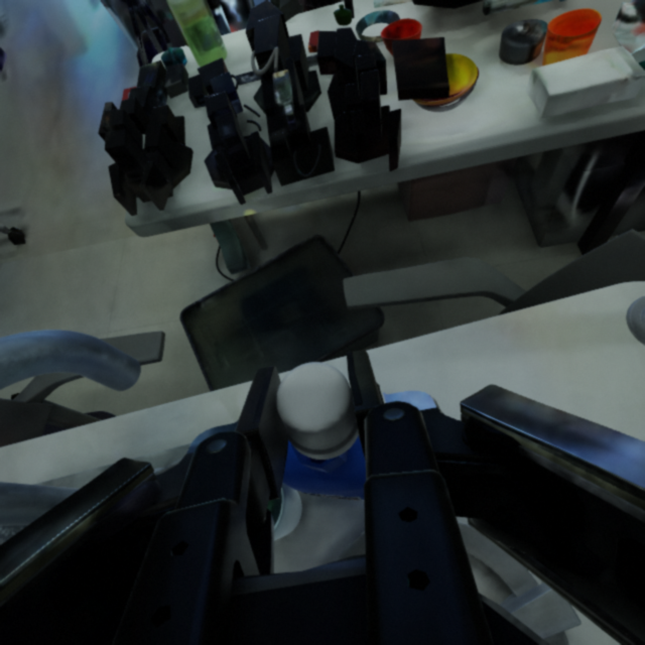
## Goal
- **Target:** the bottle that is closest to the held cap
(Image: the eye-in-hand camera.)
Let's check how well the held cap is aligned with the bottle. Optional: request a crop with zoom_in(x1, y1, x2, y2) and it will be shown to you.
zoom_in(260, 350, 390, 480)
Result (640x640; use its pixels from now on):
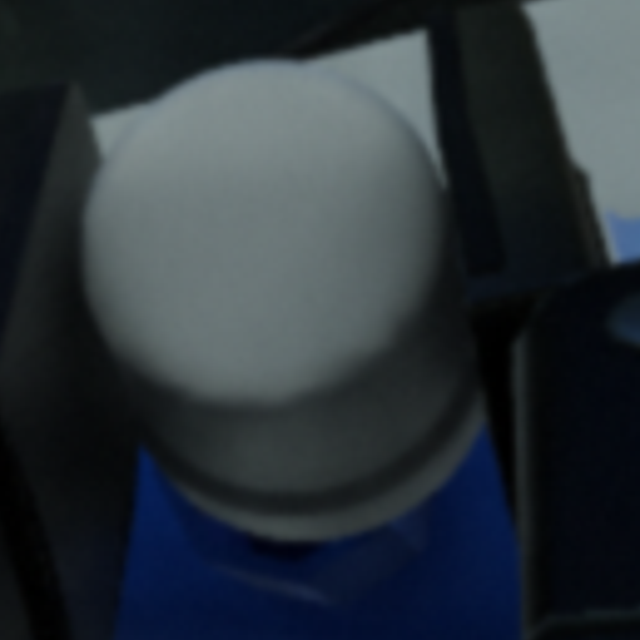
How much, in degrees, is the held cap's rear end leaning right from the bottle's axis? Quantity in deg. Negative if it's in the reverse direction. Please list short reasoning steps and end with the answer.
Leading end at [311, 347]
20 mm back along its center line: [266, 240]
If it were straight, that would be at [245, 274]
The difference has a component of 19.6 px right
At about 16.78 px/mm, that's 19.6 / 16.78 = 1.2 mm
Its rear end leans asin(1.2 / 20) = 3° that way, so its leading end points left
Answer: 3
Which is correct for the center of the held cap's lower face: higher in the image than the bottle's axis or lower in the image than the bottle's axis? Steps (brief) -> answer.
Leading end at [311, 347], bottle at [279, 445]
Gap along the axis ≈ 19.7 mm
Pushed straight on, it lands at [360, 401]
Its miss has a component of 41.1 px up in the image
Scale that way ≈ 13.43 px/mm
Offset = 41.1 / 13.43 = 3.1 mm
Answer: higher
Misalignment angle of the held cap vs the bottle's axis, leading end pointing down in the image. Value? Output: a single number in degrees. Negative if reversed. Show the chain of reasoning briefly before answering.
Leading end at [311, 347]
20 mm back along its center line: [266, 240]
If it were straight, that would be at [245, 274]
The difference has a component of 33.1 px up in the image
At about 16.95 px/mm, that's 33.1 / 16.95 = 2.0 mm
Its rear end leans asin(2.0 / 20) = 6° that way, so its leading end points down in the image
Answer: 6
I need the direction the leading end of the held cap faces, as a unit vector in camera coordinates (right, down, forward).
[0.13, 0.53, 0.84]
